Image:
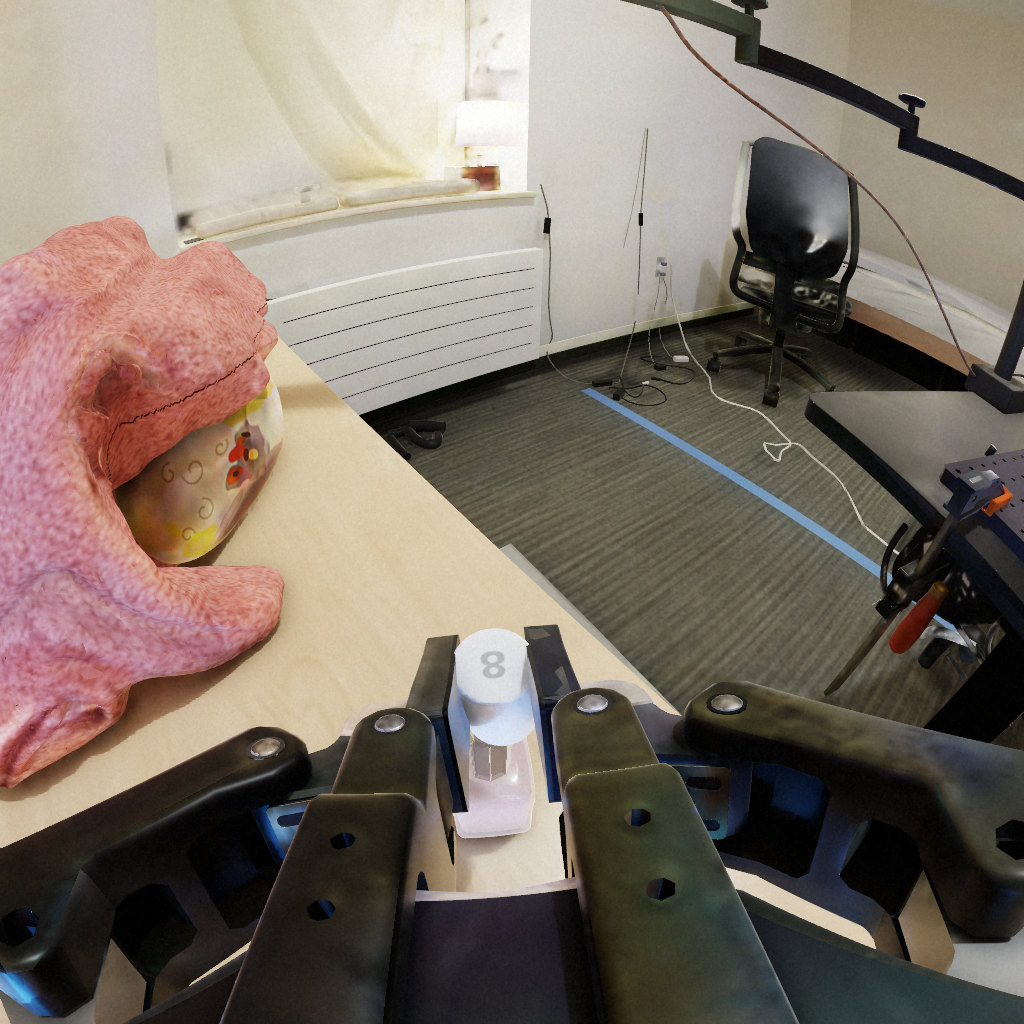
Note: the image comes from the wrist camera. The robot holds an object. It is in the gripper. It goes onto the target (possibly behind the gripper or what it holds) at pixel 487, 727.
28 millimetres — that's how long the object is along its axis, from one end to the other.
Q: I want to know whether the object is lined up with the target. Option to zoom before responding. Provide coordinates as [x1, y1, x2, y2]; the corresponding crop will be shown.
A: [410, 610, 670, 870]
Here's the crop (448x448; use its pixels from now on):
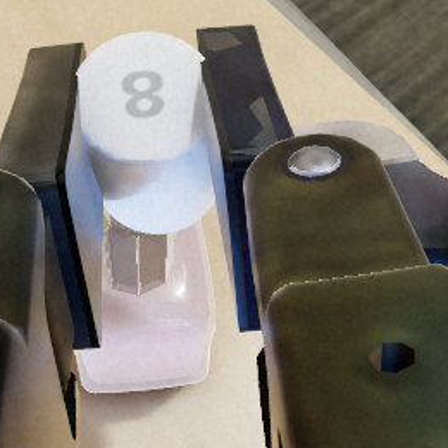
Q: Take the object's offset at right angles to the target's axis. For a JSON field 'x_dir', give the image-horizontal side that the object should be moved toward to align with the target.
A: left
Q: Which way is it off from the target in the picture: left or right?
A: Right
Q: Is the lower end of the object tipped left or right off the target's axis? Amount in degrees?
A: Right, 4°
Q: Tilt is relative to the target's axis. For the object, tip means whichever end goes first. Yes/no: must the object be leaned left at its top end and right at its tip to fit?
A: no
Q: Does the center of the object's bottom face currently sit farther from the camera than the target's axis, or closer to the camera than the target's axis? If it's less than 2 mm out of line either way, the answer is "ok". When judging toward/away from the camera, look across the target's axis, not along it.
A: Closer
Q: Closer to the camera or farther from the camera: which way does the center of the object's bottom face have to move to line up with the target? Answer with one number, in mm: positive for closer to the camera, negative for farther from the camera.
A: -4.1
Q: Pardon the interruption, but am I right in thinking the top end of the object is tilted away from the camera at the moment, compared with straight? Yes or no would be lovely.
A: No
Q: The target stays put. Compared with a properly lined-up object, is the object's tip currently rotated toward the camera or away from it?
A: The tip is rotated 9° away from the camera.
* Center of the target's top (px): (132, 202)
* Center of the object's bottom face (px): (158, 174)
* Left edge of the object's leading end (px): (95, 177)
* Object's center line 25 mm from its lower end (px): (144, 103)
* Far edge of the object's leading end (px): (155, 118)
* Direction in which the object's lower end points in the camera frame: [0.05, 0.66, 0.75]
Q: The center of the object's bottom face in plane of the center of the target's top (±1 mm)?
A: No
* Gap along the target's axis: 16.3 mm
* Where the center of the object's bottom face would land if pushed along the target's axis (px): (158, 224)
